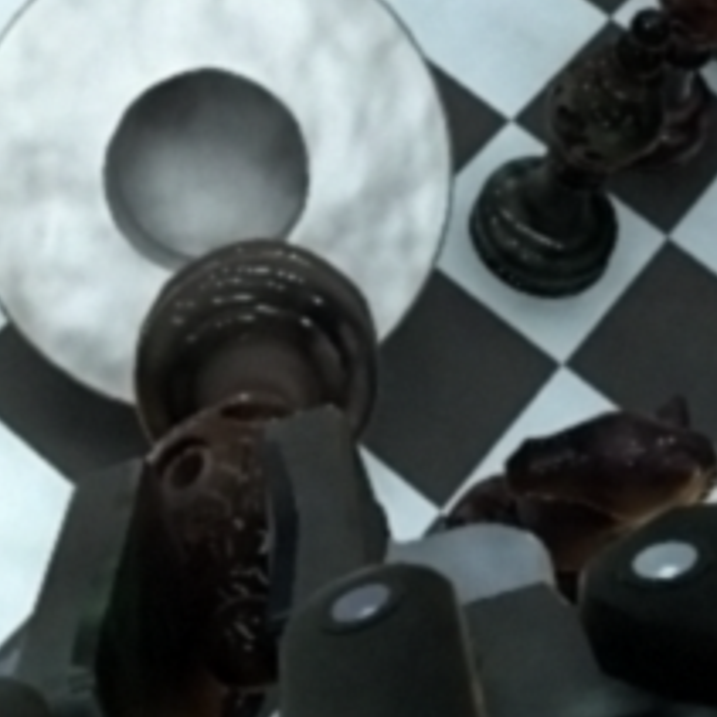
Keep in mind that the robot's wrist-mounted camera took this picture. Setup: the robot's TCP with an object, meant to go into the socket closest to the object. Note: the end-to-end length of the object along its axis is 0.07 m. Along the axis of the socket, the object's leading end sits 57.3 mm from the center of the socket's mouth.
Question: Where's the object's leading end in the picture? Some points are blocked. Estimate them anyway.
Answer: [258, 355]
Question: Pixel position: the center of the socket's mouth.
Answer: [207, 173]
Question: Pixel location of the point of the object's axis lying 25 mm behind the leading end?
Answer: [257, 440]
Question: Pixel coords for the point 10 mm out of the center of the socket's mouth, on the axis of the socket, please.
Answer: [204, 178]
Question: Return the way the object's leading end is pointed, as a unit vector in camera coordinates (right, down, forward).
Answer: [-0.05, -0.21, 0.98]
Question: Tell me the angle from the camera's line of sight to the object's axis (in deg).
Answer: 20.3
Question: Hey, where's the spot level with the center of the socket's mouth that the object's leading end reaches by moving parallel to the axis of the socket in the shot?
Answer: [266, 289]
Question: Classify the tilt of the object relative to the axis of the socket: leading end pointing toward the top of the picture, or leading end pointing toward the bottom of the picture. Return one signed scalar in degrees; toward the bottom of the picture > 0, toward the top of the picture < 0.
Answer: -10.5
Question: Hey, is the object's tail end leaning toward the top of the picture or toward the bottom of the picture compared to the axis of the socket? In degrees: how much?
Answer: 10.5 degrees down
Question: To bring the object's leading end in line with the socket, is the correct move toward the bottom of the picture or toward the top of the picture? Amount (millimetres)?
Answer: 17.4 mm up
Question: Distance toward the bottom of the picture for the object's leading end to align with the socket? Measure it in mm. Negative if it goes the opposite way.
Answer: -17.4
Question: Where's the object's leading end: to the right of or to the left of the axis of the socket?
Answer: Right
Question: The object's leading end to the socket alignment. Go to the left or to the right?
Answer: Left
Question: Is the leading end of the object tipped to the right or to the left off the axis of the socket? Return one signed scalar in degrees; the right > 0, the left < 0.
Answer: -0.7
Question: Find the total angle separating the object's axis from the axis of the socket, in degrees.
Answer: 10.5
